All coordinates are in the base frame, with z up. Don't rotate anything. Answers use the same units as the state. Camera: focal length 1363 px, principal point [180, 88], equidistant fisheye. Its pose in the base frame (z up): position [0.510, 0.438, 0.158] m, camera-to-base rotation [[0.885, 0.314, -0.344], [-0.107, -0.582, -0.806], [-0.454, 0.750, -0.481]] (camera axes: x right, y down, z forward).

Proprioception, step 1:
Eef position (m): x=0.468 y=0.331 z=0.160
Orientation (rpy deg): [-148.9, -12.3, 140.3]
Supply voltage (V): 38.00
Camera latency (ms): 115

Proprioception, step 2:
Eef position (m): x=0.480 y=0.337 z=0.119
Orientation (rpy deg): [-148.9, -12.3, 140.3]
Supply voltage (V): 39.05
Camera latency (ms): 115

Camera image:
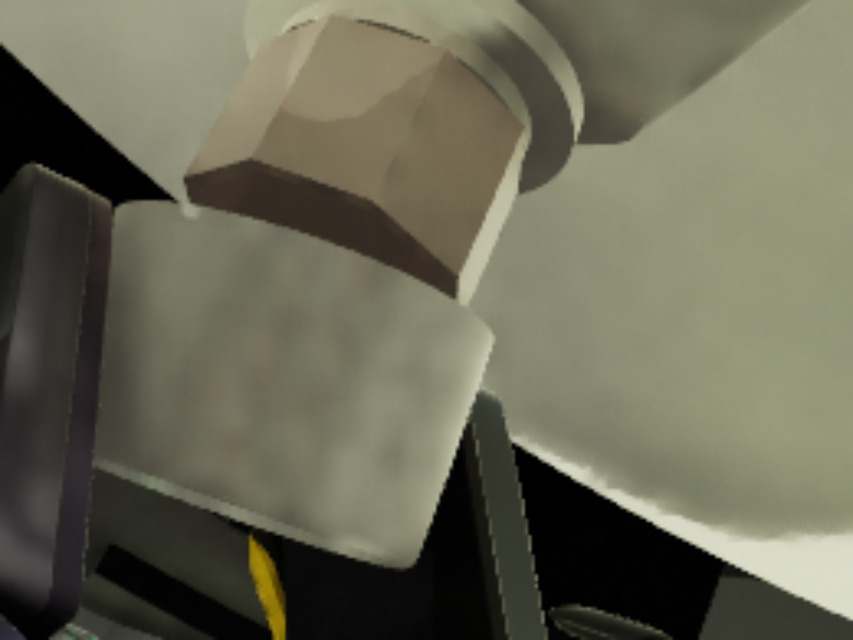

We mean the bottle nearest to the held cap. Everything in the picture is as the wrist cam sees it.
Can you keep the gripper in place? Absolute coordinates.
x=0.480 y=0.337 z=0.119

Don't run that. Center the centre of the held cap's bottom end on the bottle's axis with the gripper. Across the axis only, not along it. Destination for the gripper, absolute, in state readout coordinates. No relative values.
x=0.480 y=0.334 z=0.119

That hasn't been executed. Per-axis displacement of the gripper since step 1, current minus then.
x=0.012 y=0.006 z=-0.041
